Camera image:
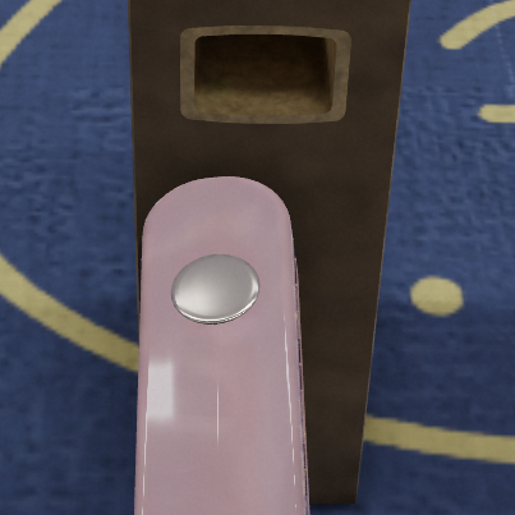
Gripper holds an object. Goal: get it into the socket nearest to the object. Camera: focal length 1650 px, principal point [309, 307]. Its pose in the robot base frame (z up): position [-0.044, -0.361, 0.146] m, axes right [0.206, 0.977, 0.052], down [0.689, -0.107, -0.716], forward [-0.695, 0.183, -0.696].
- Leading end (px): [220, 204]
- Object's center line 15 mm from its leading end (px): [222, 357]
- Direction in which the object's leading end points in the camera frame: [-0.04, -0.79, 0.61]
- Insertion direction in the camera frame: [-0.05, -0.70, 0.72]
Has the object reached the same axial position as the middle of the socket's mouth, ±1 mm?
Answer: No
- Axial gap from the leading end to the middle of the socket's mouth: 17.6 mm
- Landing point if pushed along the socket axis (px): [219, 71]
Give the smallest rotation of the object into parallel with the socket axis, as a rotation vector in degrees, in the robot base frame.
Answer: [-1, -8, 0]
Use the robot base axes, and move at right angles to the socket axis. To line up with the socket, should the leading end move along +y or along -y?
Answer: +y
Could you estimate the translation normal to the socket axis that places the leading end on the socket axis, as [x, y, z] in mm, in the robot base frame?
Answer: [0.6, 3.9, -0.4]
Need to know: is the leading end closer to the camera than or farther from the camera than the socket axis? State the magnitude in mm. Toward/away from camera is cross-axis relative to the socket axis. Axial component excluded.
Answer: 0.5 mm closer
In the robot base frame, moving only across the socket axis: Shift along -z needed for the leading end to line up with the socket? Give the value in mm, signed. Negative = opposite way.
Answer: 0.4
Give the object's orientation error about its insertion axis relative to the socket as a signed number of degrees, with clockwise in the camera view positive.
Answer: -8°
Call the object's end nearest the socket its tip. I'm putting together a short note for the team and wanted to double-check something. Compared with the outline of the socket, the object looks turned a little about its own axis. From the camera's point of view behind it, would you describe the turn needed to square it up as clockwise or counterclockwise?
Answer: Clockwise
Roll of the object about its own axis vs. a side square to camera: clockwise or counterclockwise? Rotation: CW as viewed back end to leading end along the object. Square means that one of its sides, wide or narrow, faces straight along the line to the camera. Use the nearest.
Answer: Counterclockwise
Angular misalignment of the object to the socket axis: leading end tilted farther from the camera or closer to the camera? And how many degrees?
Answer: 8 degrees closer
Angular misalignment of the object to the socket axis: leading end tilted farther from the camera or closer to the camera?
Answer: Closer
